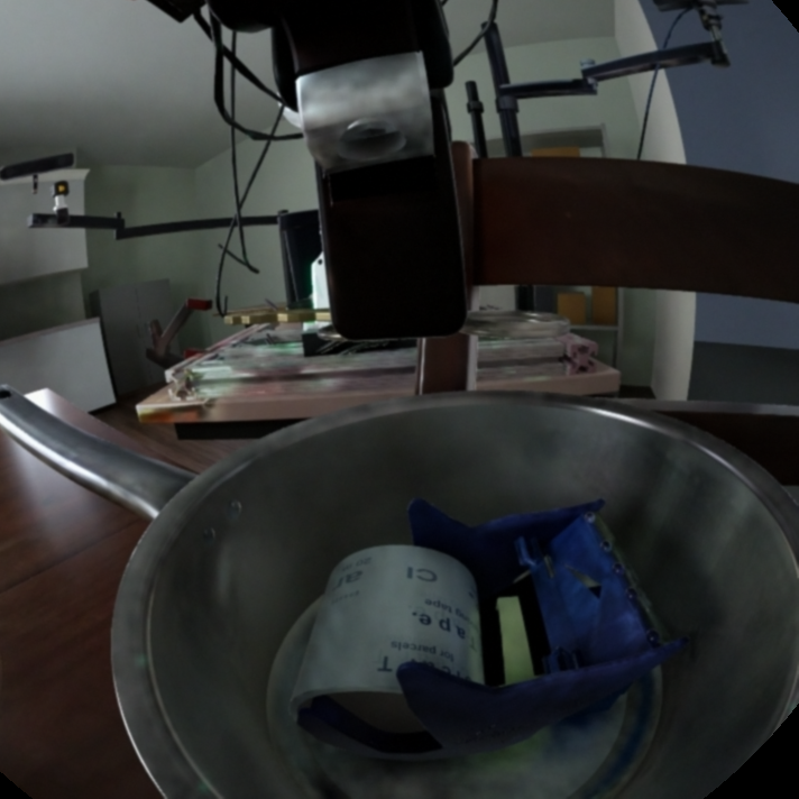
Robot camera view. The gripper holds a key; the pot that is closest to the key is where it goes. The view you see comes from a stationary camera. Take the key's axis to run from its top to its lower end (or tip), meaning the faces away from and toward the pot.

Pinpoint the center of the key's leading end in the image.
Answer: (444, 332)

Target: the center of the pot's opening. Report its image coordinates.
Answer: (490, 502)

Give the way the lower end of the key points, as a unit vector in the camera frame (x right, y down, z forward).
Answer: [0.04, 0.97, 0.24]

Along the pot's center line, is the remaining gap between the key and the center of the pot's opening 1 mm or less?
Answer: No

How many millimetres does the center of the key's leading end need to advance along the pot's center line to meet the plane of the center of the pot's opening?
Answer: 36.0 mm

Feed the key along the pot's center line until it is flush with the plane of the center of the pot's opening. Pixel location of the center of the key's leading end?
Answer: (448, 497)

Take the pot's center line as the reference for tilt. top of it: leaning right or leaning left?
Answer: right

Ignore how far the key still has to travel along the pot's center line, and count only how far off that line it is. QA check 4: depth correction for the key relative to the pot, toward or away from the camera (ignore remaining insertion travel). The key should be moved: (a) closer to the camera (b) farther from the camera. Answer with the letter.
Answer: a

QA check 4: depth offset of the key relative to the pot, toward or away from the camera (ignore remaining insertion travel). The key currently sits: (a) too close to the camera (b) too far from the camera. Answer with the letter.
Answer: b
